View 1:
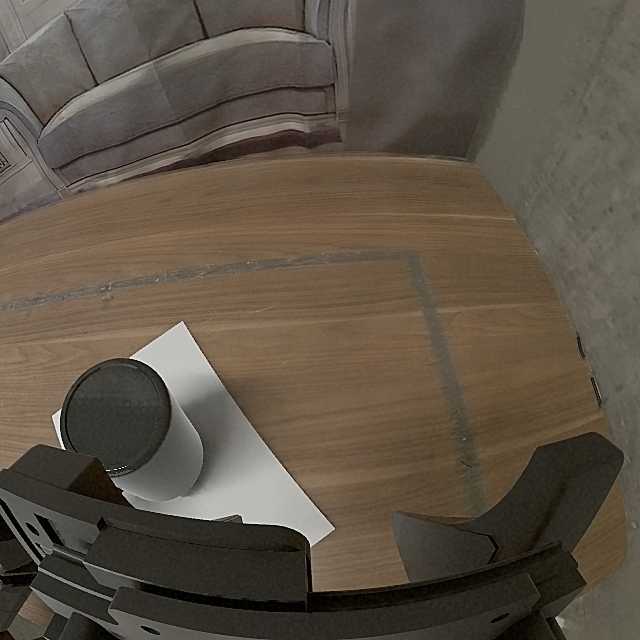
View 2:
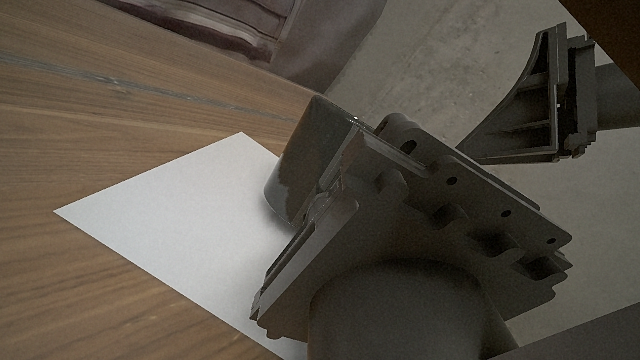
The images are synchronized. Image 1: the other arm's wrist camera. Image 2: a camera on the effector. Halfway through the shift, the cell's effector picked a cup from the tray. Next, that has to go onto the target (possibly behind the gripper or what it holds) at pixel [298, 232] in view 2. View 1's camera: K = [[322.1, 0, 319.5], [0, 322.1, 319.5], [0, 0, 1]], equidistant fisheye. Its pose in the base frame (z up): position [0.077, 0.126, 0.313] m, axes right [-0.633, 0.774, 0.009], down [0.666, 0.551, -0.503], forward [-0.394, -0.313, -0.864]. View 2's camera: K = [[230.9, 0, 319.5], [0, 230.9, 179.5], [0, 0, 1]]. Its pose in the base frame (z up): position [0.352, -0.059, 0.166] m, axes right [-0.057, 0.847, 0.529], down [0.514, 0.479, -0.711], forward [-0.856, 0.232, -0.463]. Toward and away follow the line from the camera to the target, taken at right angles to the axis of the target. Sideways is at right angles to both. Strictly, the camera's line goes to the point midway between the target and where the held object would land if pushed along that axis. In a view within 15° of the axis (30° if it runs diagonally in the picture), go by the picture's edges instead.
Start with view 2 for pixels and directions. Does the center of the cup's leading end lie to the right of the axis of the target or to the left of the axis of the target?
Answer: Left
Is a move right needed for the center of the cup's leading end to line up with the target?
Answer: Yes
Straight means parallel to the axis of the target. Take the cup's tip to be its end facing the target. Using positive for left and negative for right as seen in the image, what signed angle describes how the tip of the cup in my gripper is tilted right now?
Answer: -5.0°
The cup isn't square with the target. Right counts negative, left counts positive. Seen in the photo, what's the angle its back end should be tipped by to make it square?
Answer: -5.0°
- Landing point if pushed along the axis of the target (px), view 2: (294, 218)
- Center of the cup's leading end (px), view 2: (303, 206)
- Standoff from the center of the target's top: 20.0 mm
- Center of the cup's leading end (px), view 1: (158, 455)
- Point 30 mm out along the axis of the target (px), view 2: (312, 213)
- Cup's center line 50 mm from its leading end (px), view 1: (138, 438)
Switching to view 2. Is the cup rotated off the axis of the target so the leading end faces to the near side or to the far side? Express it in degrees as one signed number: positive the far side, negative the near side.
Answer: -9.4
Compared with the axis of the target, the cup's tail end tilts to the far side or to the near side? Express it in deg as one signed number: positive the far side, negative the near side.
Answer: 9.4
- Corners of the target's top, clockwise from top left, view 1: (51, 416), (182, 320), (335, 528), (162, 633)
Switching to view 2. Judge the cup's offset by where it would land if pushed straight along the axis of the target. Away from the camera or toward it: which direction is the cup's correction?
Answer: Toward the camera.
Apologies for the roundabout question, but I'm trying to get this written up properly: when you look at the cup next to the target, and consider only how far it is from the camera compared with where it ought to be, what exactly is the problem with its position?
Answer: It's too far from the camera
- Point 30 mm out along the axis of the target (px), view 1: (147, 471)
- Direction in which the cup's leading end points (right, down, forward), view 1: [-0.10, 0.63, 0.77]
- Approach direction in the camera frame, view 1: [-0.01, 0.50, 0.86]
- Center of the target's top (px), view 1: (161, 474)
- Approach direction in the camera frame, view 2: [-0.53, 0.71, 0.46]
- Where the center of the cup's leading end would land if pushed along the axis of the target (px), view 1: (166, 457)
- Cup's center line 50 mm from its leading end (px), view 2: (327, 167)
